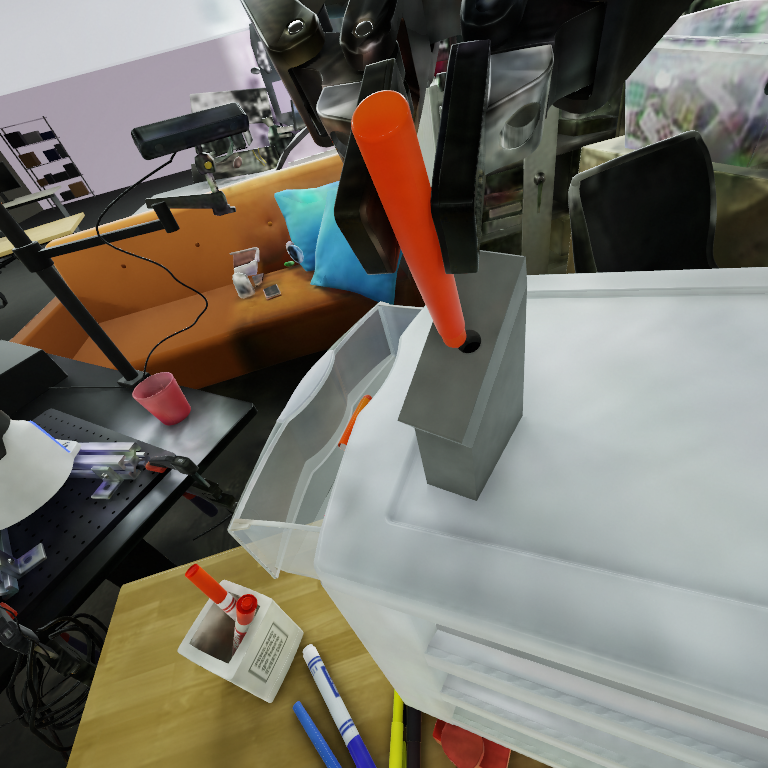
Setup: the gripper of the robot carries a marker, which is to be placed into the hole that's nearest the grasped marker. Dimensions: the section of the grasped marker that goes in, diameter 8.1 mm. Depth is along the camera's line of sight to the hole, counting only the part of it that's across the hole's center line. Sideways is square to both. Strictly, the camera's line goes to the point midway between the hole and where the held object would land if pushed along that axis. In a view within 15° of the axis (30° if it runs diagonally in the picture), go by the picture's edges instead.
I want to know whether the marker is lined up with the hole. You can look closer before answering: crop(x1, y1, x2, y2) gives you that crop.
crop(420, 290, 520, 390)
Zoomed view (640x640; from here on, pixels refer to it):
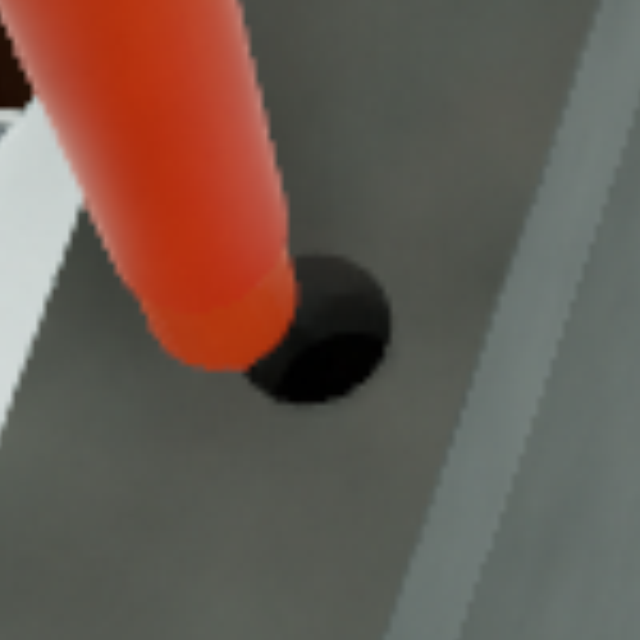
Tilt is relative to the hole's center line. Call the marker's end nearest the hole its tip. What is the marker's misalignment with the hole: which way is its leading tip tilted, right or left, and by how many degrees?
Left, 4 degrees
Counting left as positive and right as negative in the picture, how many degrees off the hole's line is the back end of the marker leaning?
-4°
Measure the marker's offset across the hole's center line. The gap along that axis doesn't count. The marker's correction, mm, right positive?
4.2 mm
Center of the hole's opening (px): [310, 328]
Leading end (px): [240, 356]
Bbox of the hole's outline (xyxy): [231, 253, 391, 404]
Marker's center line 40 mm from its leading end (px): [137, 54]
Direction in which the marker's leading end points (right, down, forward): [0.29, 0.23, 0.93]
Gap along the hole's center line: 1.2 mm
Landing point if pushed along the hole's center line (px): [244, 362]
